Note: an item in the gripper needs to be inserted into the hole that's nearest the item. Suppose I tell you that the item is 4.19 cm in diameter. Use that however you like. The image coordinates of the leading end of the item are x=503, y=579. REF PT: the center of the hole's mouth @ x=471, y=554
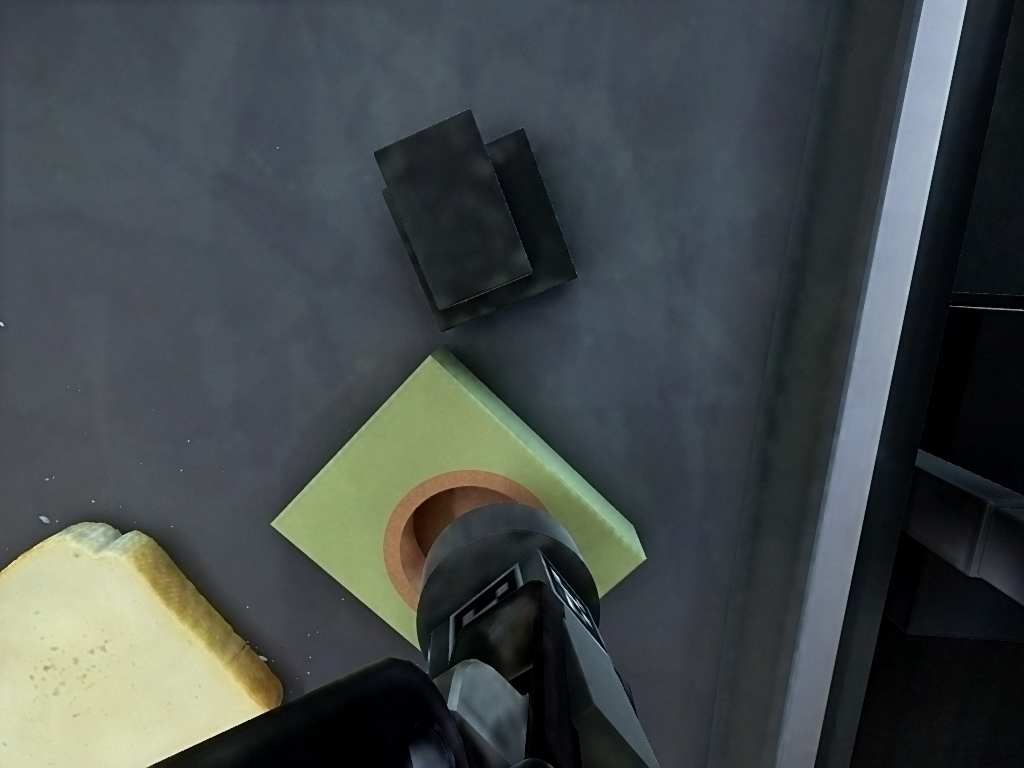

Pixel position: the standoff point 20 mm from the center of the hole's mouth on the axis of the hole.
x=463, y=594
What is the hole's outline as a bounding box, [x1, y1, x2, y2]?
[400, 486, 544, 618]
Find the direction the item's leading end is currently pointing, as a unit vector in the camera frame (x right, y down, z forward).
[-0.11, -0.10, 0.99]
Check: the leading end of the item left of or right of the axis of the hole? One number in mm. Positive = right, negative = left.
9.8
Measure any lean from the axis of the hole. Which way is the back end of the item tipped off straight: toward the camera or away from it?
The back end is tipped toward the camera.
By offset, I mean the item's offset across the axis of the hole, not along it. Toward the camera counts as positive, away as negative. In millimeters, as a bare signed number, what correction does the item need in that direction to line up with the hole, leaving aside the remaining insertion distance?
-7.0
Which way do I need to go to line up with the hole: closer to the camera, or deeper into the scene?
Deeper into the scene.
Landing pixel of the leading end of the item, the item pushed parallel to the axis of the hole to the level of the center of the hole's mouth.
x=506, y=538
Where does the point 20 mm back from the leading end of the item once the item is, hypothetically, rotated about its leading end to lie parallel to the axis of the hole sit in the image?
x=498, y=631
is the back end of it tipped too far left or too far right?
right
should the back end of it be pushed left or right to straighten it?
left
